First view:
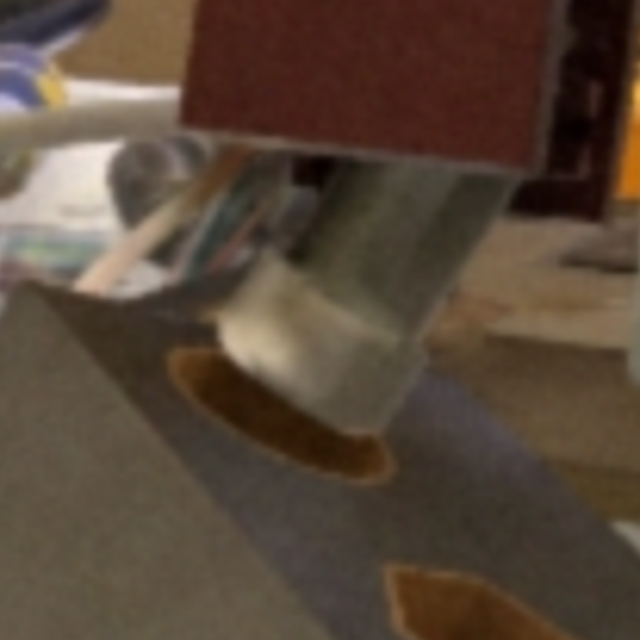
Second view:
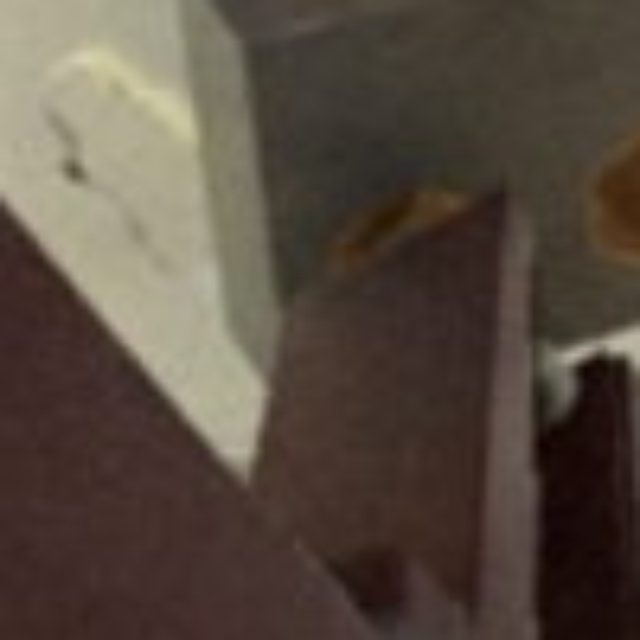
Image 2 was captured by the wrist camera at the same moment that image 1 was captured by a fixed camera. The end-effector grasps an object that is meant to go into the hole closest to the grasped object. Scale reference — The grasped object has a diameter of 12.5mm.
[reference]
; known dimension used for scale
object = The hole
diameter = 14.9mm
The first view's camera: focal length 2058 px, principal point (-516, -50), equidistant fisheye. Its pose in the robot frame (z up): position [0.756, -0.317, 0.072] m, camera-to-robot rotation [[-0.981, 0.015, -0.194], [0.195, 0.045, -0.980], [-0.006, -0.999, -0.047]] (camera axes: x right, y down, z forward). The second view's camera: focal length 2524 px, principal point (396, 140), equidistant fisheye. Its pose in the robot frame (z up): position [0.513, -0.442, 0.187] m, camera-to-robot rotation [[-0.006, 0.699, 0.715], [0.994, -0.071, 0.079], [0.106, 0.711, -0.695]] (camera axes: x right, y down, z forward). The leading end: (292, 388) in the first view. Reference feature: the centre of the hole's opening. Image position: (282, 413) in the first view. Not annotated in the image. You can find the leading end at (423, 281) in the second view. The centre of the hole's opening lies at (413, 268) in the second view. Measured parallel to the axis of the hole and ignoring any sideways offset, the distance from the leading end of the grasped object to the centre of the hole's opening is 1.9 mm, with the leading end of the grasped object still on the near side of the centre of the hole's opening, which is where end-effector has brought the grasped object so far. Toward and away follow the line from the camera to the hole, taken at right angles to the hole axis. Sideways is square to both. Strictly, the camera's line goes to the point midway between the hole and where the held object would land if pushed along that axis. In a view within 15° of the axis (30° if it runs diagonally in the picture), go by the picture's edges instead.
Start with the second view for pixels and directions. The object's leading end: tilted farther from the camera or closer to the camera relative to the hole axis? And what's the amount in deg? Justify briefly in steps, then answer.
If it were straight, the object would be seen about 37° from end-on
It's seen about 27° from end-on
Its rear end leans 37 - 27 = 10° closer to the camera, so its leading end points farther from the camera
Answer: farther, 10 deg
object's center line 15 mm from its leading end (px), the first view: (423, 183)
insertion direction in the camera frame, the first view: [-0.34, 0.91, 0.25]
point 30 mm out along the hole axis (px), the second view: (550, 440)
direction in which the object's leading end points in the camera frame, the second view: [-0.31, -0.27, 0.91]
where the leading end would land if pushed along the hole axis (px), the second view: (416, 271)
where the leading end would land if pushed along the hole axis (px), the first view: (278, 414)

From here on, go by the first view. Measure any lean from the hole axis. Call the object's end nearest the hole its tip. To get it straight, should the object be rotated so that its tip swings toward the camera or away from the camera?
Away from the camera
